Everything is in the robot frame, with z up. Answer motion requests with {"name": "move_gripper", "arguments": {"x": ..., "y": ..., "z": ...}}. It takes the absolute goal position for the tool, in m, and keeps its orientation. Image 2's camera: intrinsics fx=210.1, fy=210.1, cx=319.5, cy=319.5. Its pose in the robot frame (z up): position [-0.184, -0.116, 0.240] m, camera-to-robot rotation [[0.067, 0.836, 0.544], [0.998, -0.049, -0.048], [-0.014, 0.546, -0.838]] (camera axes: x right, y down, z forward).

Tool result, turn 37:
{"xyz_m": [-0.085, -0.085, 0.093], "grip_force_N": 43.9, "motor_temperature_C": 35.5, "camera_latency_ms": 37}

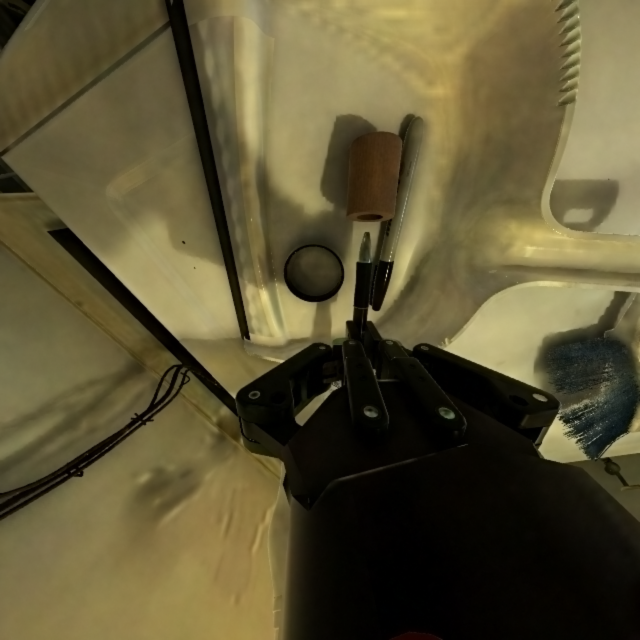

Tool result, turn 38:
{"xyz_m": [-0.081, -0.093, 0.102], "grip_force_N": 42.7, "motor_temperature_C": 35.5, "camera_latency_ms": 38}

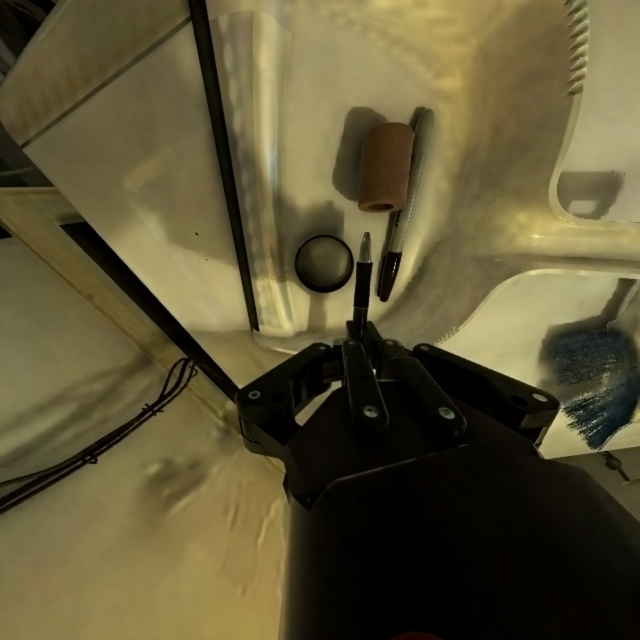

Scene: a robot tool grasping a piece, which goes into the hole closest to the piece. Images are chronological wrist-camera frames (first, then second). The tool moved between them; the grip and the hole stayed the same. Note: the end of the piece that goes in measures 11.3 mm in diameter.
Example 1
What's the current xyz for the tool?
[-0.081, -0.093, 0.102]

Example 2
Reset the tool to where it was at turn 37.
{"name": "move_gripper", "arguments": {"x": -0.085, "y": -0.085, "z": 0.093}}

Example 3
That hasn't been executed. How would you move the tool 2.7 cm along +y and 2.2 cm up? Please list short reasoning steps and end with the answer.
Now at [-0.081, -0.093, 0.102]
Move by [0.000, 0.027, 0.022]
x: -0.081 + 0.000 = -0.081
y: -0.093 + 0.027 = -0.066
z: 0.102 + 0.022 = 0.124
Answer: {"name": "move_gripper", "arguments": {"x": -0.081, "y": -0.066, "z": 0.124}}
